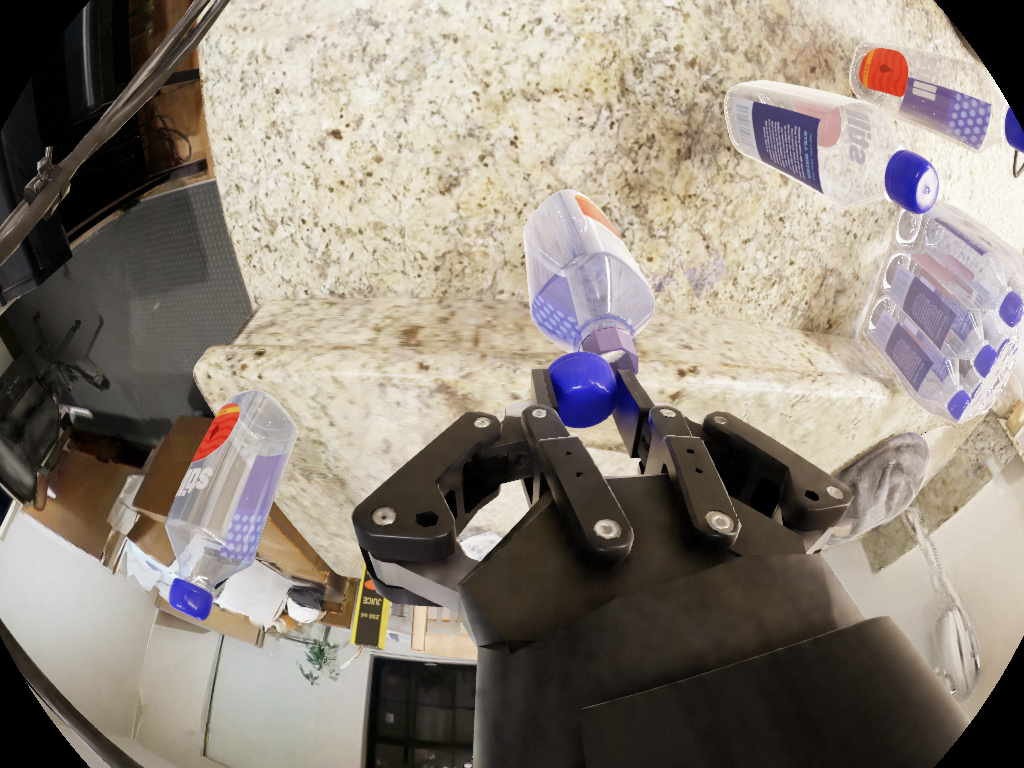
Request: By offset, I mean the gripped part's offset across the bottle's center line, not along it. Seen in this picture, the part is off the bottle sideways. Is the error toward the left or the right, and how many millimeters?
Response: Toward the left, 16.7 mm
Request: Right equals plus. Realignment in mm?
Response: 16.7 mm
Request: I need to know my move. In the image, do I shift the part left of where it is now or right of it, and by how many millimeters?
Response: Right of it, 16.7 mm
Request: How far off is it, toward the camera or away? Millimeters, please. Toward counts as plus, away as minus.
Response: +5.8 mm
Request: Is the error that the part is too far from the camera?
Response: No
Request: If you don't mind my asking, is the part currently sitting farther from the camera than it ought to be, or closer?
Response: closer
